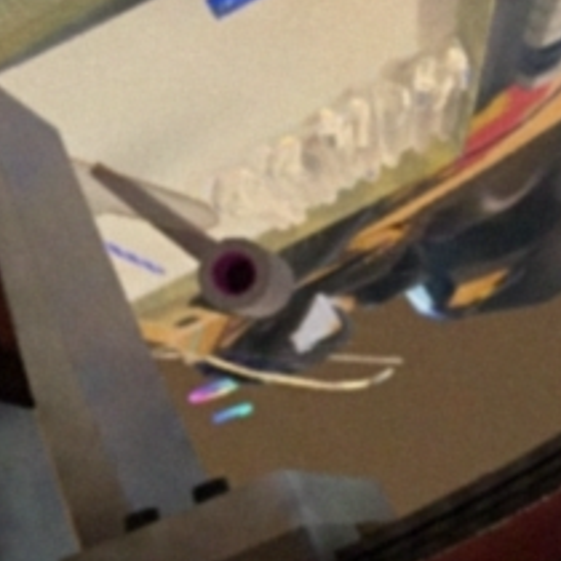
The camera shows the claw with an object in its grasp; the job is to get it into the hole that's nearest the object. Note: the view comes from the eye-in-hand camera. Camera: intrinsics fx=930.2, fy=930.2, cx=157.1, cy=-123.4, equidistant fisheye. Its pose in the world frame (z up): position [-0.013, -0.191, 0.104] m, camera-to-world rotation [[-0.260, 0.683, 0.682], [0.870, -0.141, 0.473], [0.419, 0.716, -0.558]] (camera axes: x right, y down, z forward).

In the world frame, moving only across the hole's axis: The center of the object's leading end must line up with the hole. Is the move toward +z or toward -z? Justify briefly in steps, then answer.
Move to the right ≈ 1.6 mm, along [-0.52, 0.73, 0.44]
Move toward the bottom of the picture ≈ 13.6 mm, along [0.25, -0.36, 0.90]
z: 1.6 × 0.44 + 13.6 × 0.9 = 12.9 mm
So: +z
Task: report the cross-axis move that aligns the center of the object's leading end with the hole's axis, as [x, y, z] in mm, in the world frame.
[2.6, -3.7, 12.9]
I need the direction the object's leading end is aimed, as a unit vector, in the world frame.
[0.76, 0.65, -0.02]
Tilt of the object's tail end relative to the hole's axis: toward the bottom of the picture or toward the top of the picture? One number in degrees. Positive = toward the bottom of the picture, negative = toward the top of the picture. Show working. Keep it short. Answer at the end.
Leading end at (214, 220)
50 mm back along its center line: (146, 202)
If it were straight, that would be at (161, 189)
The difference has a component of 11.6 px toward the bottom of the picture
At about 4.29 px/mm, that's 11.6 / 4.29 = 2.7 mm
Its tail end leans asin(2.7 / 50) = 3° that way, so its leading end points toward the top of the picture
So: 3
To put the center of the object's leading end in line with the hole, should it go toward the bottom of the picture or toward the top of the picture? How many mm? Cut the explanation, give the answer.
Down, 13.6 mm
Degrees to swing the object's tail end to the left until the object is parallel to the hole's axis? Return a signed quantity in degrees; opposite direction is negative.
-4
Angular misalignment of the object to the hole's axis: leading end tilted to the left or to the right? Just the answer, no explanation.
Right
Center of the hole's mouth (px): (233, 273)
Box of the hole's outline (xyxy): [214, 253, 253, 293]
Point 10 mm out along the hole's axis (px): (226, 270)
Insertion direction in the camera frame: [0.29, 0.48, 0.83]
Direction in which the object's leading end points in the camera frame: [0.36, 0.42, 0.84]
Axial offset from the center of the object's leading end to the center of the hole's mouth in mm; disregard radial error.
Hard to tell when looking along the axis: probably 0 to 25 mm. A side view would help.
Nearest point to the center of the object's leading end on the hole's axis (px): (220, 268)
